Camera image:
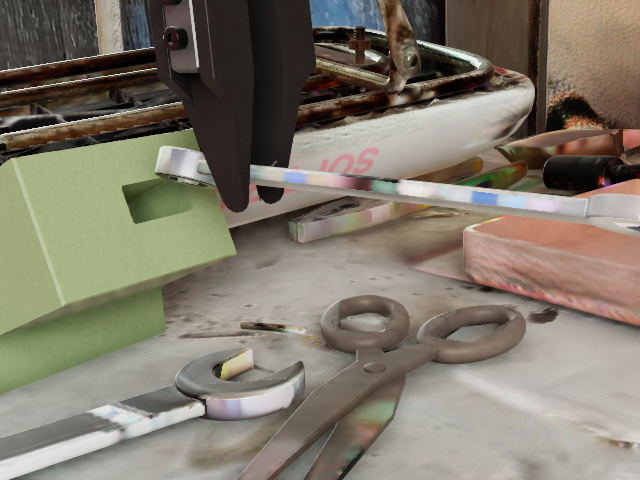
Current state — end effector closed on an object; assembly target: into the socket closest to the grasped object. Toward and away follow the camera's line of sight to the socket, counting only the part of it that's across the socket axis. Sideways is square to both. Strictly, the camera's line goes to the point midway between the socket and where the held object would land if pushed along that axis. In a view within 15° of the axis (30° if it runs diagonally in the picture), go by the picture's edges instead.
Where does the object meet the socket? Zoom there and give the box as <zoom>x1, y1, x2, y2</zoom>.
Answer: <zoom>50, 0, 390, 340</zoom>
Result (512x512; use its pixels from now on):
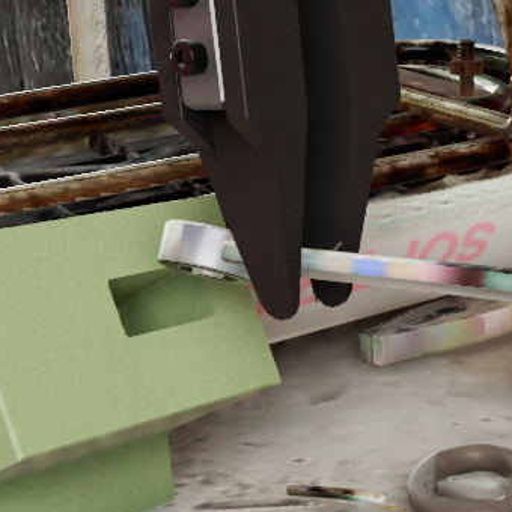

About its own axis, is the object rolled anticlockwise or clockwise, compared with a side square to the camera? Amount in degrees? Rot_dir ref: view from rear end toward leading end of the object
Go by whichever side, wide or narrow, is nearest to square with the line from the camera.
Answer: 9° clockwise

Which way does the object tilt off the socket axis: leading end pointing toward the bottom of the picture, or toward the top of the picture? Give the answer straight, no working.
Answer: Up

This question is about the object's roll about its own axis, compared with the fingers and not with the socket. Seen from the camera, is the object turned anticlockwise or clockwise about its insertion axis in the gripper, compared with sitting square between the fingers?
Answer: Clockwise

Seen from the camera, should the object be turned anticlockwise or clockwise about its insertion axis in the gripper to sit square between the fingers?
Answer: Anticlockwise

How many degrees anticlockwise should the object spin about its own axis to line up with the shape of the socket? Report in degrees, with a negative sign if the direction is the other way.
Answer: 22

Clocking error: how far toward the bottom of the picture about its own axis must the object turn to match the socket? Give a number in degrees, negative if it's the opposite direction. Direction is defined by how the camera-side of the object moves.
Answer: 22

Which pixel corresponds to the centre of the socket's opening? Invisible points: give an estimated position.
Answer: [163, 298]

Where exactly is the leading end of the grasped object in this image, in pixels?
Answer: [177, 249]

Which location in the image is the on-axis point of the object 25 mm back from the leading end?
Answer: [276, 260]

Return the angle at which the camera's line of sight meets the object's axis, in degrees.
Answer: 41

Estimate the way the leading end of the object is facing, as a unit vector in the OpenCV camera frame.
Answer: [-0.77, -0.12, 0.63]

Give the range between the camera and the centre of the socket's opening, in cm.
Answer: 26.8 cm

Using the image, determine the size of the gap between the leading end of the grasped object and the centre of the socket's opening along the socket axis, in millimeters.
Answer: 8

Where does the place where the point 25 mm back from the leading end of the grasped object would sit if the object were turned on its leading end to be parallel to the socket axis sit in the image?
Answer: [261, 201]

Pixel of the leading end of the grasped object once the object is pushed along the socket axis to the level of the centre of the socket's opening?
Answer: [153, 263]

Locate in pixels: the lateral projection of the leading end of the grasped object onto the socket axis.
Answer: [188, 284]
